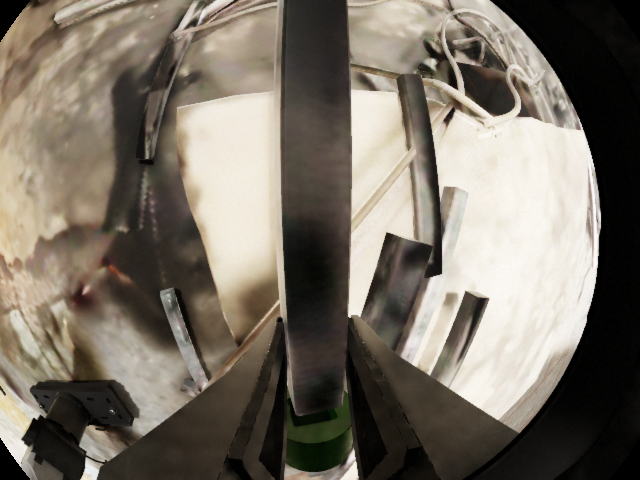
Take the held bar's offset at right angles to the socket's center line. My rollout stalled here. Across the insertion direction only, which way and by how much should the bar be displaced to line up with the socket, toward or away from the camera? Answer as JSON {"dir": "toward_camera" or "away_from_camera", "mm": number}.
{"dir": "away_from_camera", "mm": 4.7}
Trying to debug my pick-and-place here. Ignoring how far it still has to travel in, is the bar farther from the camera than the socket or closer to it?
Closer
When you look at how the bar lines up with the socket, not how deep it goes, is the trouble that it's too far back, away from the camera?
No
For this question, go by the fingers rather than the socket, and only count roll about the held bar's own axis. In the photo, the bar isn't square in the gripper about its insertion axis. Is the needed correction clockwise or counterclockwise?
Clockwise
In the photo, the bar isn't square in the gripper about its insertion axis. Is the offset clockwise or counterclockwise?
Counterclockwise
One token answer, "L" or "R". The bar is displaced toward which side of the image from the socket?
R
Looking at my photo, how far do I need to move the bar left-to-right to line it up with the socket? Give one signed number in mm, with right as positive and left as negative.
-1.6 mm
